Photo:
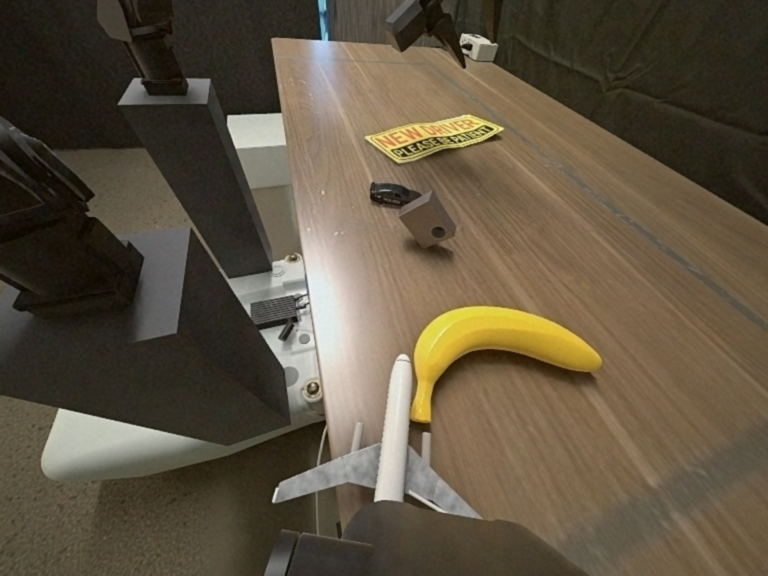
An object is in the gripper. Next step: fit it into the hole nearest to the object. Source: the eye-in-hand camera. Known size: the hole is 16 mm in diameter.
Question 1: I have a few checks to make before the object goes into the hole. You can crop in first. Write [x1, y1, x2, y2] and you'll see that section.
[290, 130, 580, 420]
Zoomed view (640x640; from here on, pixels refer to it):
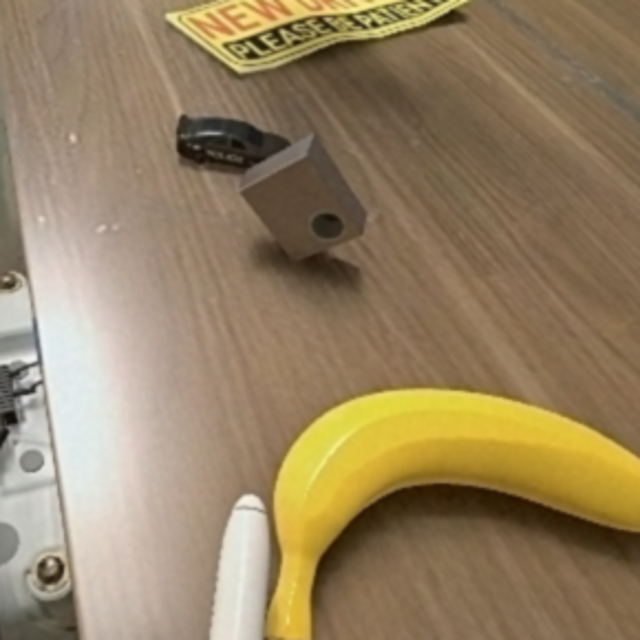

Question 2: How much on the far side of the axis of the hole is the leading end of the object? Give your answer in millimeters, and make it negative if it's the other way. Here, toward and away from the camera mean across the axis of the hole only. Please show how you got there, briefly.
Leading end at (251, 494), hole at (327, 226)
Gap along the axis ≈ 151.1 mm
Pushed straight in, it lands at (329, 214)
Its miss has a component of 12.1 px closer to the camera
Scale that way ≈ 1.66 px/mm
Offset = 12.1 / 1.66 = 7.3 mm
So: -7.3

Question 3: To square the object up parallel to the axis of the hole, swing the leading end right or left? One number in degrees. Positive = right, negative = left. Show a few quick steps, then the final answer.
Leading end at (251, 494)
30 mm back along its center line: (242, 591)
If it were straight, that would be at (226, 585)
The difference has a component of 17.1 px right
At about 3.4 px/mm, that's 17.1 / 3.4 = 5.0 mm
Its back end leans asin(5.0 / 30) = 10° that way, so its leading end points left
So: 10

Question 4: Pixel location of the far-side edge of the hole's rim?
(323, 238)

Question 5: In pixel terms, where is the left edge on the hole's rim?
(311, 222)

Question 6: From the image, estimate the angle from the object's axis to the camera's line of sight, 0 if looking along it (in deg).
70

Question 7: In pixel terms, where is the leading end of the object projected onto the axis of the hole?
(250, 503)
